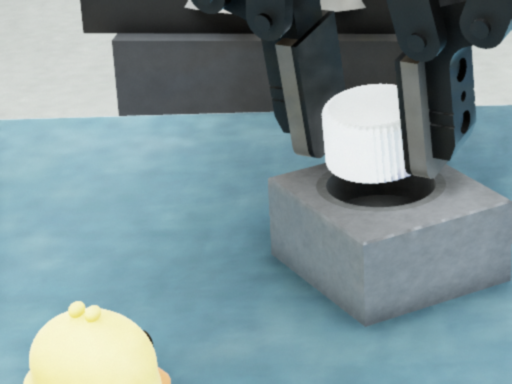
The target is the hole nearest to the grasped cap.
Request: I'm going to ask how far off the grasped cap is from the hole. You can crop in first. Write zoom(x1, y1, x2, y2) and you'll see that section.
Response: zoom(280, 60, 480, 260)
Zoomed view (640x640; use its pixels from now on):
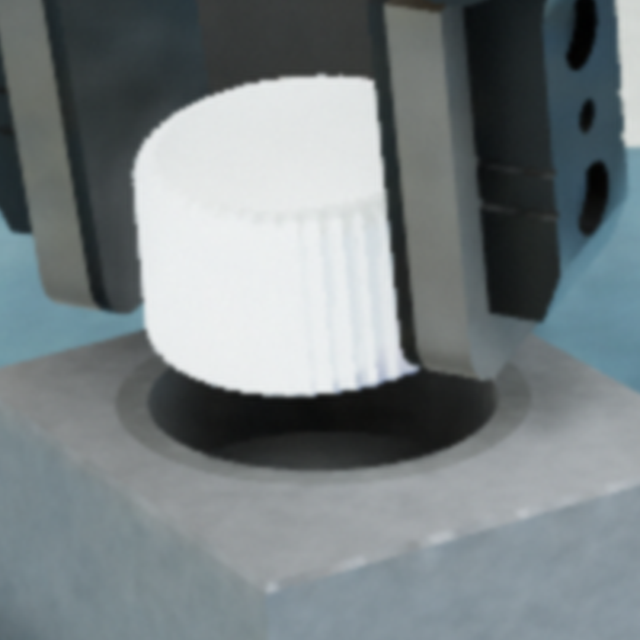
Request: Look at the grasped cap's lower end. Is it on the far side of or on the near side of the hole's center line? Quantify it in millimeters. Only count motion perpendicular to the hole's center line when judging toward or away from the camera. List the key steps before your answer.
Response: Leading end at (314, 313), hole at (322, 397)
Gap along the axis ≈ 4.8 mm
Pushed straight in, it lands at (314, 363)
Its miss has a component of 34.0 px to the far side
Scale that way ≈ 4.55 px/mm
Offset = 34.0 / 4.55 = 7.5 mm
So: far side, 7.5 mm
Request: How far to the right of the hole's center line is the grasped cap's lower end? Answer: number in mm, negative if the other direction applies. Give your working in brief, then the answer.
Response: Leading end at (314, 313), hole at (322, 397)
Gap along the axis ≈ 4.8 mm
Pushed straight in, it lands at (314, 363)
Its miss has a component of 6.9 px left
Scale that way ≈ 11.36 px/mm
Offset = 6.9 / 11.36 = 0.6 mm
So: -0.6
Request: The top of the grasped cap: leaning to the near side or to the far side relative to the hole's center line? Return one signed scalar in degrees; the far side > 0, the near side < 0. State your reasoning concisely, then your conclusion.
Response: Leading end at (314, 313)
10 mm back along its center line: (305, 214)
If it were straight, that would be at (312, 208)
The difference has a component of 4.3 px to the near side
At about 4.22 px/mm, that's 4.3 / 4.22 = 1.0 mm
Its top leans asin(1.0 / 10) = 6° that way, so its leading end points to the far side
So: -6
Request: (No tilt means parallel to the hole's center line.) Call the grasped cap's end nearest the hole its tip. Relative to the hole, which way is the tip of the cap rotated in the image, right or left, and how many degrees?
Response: Right, 3 degrees
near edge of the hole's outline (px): (323, 471)
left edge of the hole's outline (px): (147, 400)
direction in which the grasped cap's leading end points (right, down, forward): [0.12, 0.86, 0.49]
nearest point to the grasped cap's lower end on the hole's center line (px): (321, 347)
